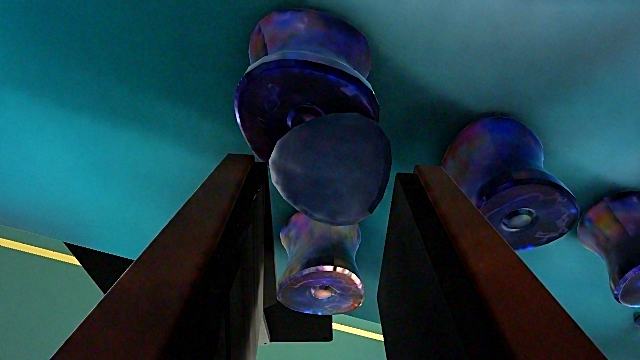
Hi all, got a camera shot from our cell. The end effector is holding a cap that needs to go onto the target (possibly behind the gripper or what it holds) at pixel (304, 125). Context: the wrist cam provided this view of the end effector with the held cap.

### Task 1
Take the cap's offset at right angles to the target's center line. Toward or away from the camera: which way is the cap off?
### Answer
Away from the camera

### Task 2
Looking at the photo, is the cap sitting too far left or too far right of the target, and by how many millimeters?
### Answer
Too far right, 4.8 mm

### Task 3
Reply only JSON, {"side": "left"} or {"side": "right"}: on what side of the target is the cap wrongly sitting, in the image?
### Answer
{"side": "right"}

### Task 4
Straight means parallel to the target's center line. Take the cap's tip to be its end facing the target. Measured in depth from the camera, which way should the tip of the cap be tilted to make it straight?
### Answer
Toward the camera

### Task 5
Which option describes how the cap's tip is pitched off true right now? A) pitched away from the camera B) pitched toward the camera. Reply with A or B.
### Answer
A

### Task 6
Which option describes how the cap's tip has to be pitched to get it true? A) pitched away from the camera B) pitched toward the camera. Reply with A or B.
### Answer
B
